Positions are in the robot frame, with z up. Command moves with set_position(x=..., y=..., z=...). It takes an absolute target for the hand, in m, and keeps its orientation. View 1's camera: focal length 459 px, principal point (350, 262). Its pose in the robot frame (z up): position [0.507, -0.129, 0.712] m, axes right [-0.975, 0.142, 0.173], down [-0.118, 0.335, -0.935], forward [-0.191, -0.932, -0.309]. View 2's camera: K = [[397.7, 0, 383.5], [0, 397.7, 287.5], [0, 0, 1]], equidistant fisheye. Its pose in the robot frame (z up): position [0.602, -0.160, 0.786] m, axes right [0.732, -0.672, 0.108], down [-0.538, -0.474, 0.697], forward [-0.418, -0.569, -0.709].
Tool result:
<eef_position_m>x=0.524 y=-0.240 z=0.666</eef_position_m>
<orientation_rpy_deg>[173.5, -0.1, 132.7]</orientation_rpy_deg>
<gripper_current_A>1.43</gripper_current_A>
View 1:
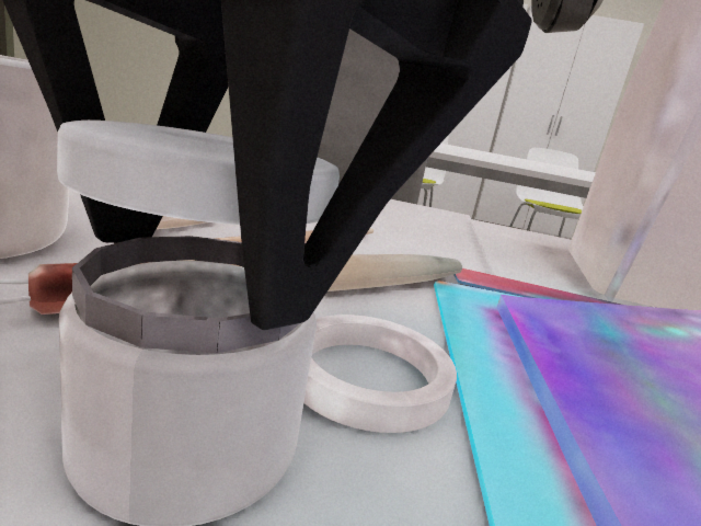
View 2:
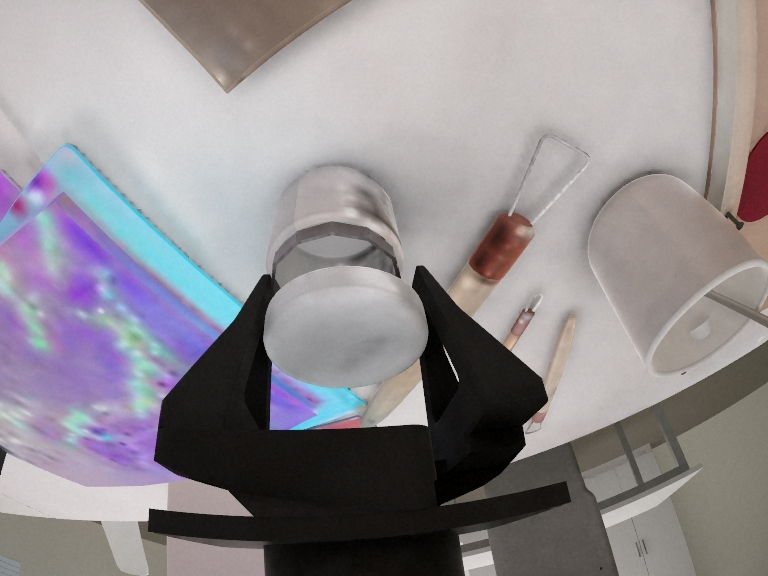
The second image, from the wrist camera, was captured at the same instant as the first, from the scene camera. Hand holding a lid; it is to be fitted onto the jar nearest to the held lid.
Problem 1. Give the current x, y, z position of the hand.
x=0.524 y=-0.240 z=0.666
